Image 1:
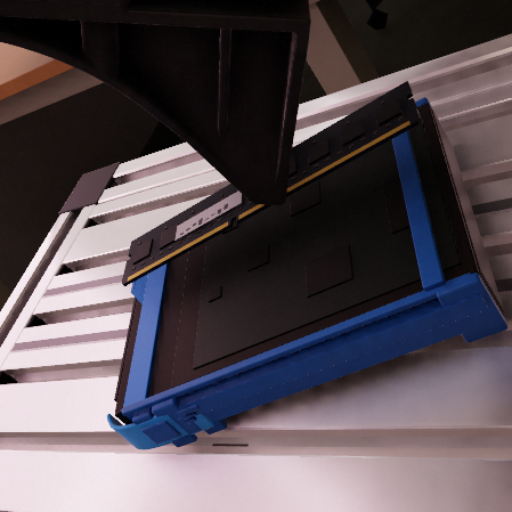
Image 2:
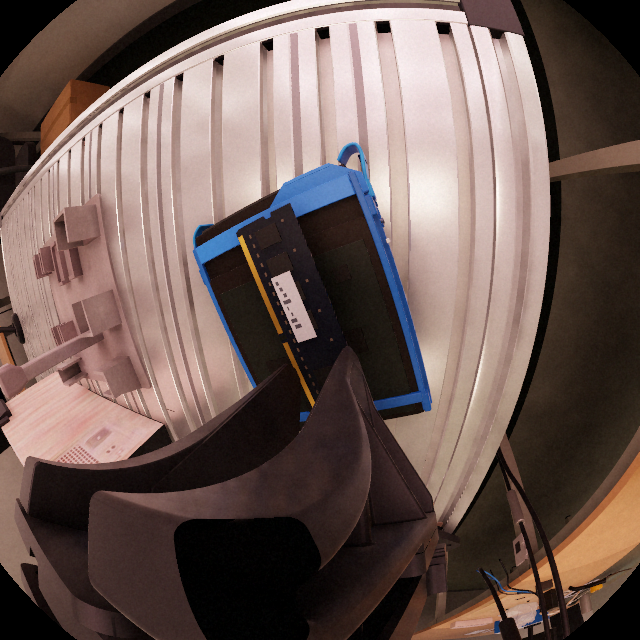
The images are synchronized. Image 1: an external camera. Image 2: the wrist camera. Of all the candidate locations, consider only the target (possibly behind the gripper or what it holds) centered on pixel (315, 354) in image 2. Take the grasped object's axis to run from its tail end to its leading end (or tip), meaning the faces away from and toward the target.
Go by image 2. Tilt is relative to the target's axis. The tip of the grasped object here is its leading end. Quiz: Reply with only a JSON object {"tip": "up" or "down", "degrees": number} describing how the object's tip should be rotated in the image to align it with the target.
{"tip": "up", "degrees": 3}
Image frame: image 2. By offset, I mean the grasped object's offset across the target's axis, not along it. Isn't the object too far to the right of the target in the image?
Yes
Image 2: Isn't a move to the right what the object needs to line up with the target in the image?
No
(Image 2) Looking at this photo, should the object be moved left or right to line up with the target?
It should be moved left.
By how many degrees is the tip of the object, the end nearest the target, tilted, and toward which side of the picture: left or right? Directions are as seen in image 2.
2° to the left
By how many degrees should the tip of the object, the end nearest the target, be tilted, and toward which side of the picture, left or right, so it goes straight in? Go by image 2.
2° to the right
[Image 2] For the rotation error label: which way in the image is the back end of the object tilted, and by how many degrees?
Right, 2°
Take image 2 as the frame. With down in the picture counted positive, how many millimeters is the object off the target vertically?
-14.2 mm
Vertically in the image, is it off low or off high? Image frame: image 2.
High
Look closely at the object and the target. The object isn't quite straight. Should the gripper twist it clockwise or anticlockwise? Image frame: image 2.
clockwise
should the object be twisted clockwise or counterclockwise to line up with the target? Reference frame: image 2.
clockwise
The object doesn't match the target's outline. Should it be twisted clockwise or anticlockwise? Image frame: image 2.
clockwise
